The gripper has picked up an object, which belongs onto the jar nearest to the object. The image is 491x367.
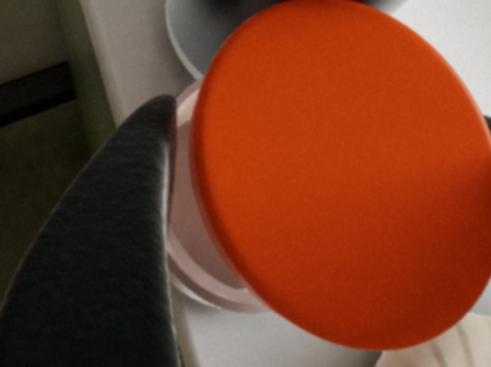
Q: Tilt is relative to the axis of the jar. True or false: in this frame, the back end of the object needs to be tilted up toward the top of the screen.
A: True
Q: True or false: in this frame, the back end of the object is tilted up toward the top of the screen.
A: False
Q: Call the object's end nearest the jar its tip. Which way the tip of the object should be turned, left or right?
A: It should be turned to the left.
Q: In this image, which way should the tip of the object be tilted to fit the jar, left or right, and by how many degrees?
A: Left, 2.7 degrees
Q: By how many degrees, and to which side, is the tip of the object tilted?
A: 2.7° to the right
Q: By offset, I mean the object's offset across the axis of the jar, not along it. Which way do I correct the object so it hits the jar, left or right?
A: left
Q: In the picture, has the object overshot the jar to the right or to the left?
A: It has overshot to the right.
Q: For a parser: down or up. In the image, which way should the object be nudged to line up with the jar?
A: up
